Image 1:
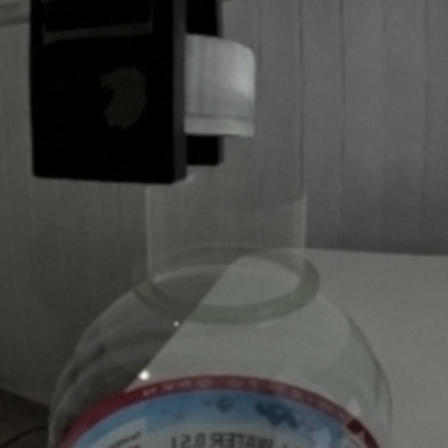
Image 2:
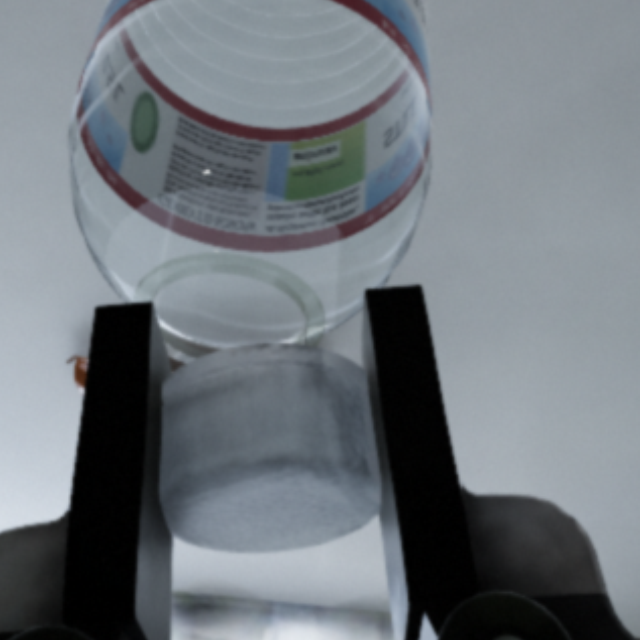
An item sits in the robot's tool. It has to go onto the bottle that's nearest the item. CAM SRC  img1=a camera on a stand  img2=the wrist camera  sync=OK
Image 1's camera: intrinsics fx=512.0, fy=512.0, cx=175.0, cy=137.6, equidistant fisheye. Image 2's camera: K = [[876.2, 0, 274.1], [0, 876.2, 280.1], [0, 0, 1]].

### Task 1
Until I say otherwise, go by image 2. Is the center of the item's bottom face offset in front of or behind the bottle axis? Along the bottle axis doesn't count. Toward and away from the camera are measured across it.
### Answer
In front

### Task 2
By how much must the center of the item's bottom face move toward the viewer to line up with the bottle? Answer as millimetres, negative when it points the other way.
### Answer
-12

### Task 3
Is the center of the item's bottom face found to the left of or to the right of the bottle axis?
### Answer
Right

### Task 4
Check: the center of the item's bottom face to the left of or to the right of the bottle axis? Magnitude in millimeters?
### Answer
6 mm right

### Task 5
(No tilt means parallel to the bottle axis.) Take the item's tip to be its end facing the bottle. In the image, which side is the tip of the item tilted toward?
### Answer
Left

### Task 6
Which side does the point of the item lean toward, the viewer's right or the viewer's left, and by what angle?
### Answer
The viewer's left, 8°

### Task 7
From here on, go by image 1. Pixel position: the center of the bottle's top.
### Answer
[225, 272]

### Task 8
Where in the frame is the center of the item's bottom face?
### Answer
[169, 133]

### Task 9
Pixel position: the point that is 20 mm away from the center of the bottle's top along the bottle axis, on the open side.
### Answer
[226, 147]

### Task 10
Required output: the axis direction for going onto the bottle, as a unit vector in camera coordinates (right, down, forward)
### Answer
[0.02, 0.99, 0.13]

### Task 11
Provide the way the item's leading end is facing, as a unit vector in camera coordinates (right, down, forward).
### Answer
[-0.03, 1.00, -0.01]

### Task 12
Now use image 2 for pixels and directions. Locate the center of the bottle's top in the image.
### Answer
[227, 322]

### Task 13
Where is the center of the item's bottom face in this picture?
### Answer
[264, 405]

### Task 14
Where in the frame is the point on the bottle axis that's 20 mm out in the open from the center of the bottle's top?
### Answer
[212, 439]

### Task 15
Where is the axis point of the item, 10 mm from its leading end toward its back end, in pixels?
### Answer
[269, 478]

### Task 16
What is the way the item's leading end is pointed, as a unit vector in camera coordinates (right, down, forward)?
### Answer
[-0.07, -0.78, 0.62]

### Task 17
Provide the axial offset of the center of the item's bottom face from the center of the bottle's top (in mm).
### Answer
21

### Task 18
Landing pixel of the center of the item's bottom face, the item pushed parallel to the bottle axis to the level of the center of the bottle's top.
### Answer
[276, 279]

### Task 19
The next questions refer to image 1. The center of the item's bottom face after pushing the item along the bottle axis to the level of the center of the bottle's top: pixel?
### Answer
[172, 250]
